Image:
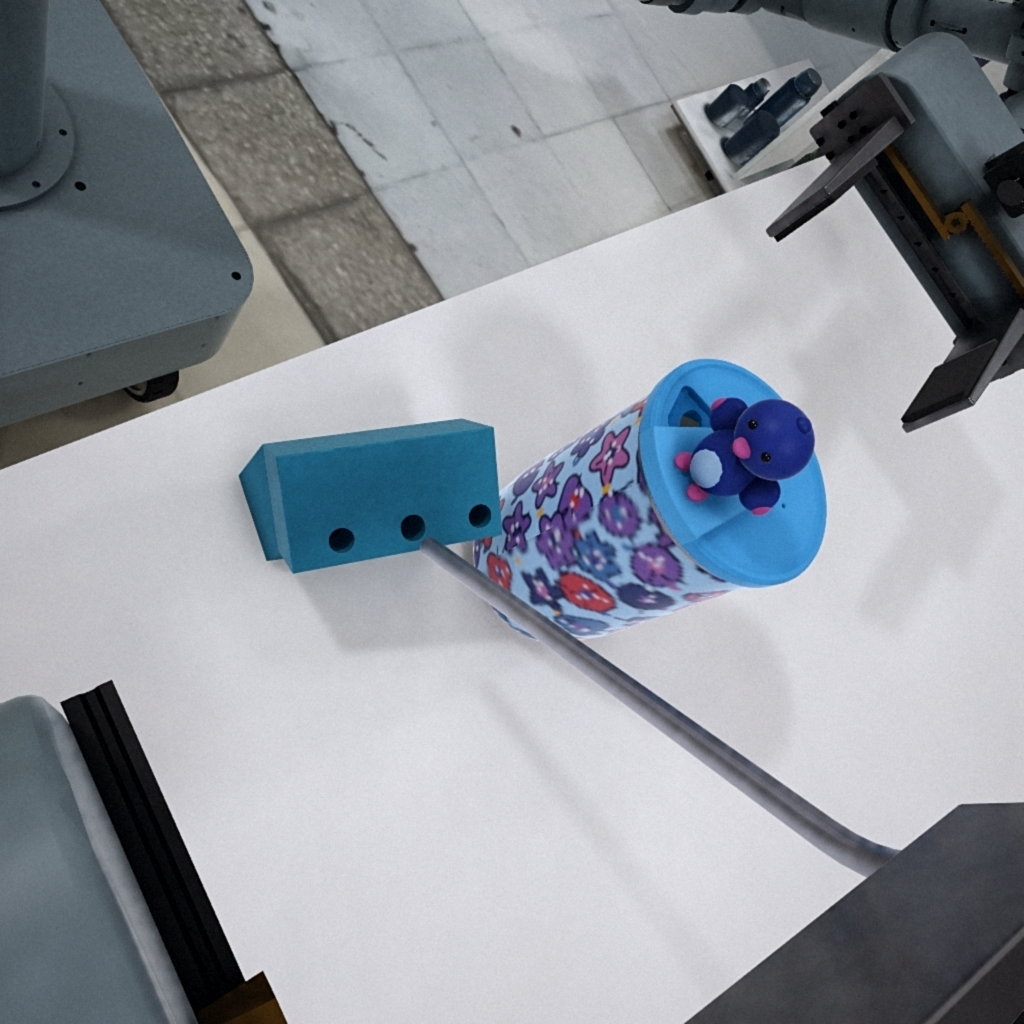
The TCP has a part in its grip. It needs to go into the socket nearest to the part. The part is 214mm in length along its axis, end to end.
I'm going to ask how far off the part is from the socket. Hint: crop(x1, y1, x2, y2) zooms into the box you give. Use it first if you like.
crop(370, 470, 480, 580)
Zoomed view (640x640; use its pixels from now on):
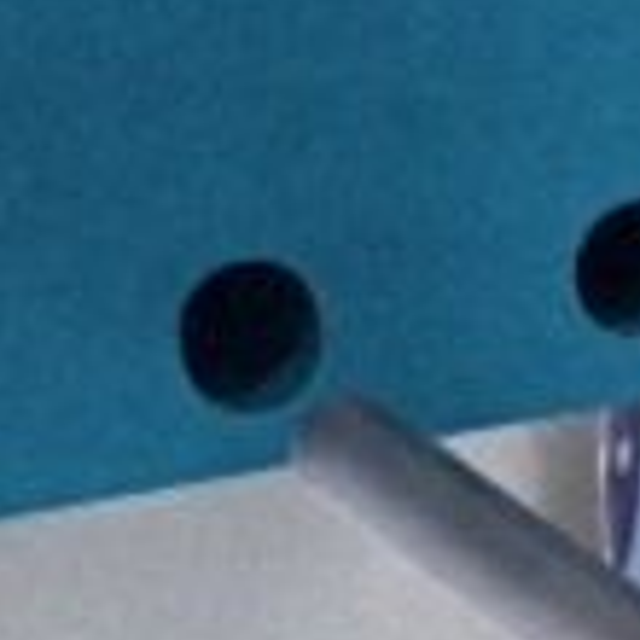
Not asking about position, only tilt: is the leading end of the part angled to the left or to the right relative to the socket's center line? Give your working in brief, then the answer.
Leading end at (336, 440)
20 mm back along its center line: (530, 568)
If it were straight, that would be at (458, 532)
The difference has a component of 75.4 px to the right
At about 18.95 px/mm, that's 75.4 / 18.95 = 4.0 mm
Its rear end leans asin(4.0 / 20) = 12° that way, so its leading end points to the left
So: Left
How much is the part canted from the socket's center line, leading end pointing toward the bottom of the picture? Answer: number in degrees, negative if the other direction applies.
-7
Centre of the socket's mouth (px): (251, 337)
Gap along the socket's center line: 24.9 mm
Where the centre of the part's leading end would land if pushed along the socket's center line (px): (205, 341)
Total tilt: 14 deg
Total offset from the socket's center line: 2.7 mm
